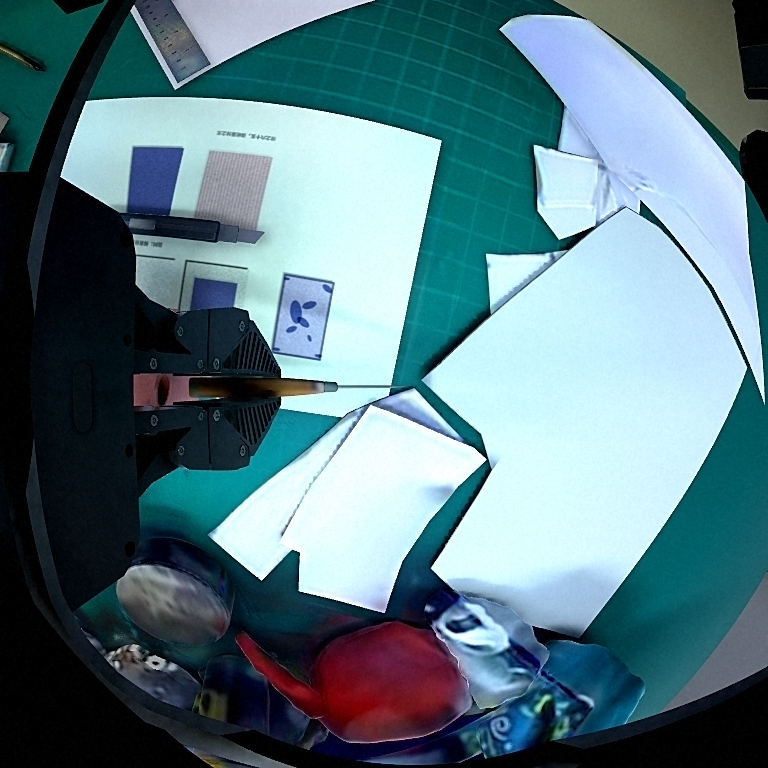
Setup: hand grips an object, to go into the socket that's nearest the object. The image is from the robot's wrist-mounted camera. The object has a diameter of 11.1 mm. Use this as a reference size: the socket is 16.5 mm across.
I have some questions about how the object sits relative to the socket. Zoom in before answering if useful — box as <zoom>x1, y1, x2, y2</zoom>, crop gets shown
<zoom>140, 310, 280, 450</zoom>
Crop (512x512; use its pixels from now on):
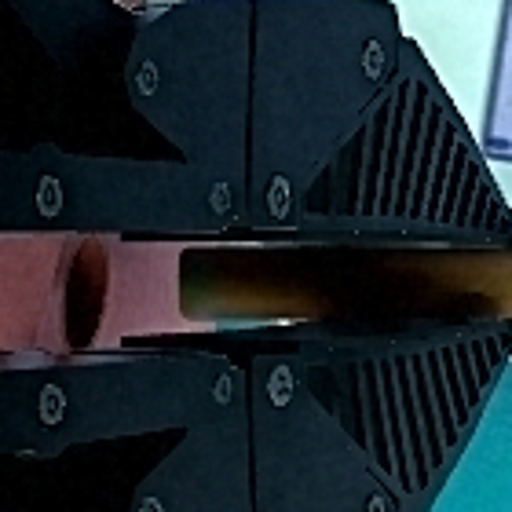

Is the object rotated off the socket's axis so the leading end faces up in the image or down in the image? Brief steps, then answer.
Leading end at (179, 284)
30 mm back along its center line: (374, 283)
If it were straight, that would be at (371, 312)
The difference has a component of 29.5 px up in the image
At about 6.76 px/mm, that's 29.5 / 6.76 = 4.4 mm
Its back end leans asin(4.4 / 30) = 8° that way, so its leading end points down in the image
Answer: Down

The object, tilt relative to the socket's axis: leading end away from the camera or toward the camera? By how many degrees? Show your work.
If it were straight, the object would be seen about 74° from end-on
It's seen about 87° from end-on
Its back end leans 87 - 74 = 13° away from the camera, so its leading end points toward the camera
Answer: 13 deg toward

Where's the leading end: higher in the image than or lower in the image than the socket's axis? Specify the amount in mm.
3.3 mm higher

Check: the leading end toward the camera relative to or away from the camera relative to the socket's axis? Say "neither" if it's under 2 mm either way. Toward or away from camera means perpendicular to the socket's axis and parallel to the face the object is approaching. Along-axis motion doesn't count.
Away

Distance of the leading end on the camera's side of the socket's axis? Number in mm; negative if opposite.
-15.0

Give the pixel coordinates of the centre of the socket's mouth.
(85, 293)

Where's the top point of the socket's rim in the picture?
(94, 233)

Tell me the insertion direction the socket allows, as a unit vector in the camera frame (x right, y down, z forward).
[-0.97, -0.13, -0.21]

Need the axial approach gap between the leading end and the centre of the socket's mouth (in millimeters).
9.4

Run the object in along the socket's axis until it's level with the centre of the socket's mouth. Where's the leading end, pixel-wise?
(121, 275)

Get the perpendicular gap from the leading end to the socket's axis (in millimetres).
15.3
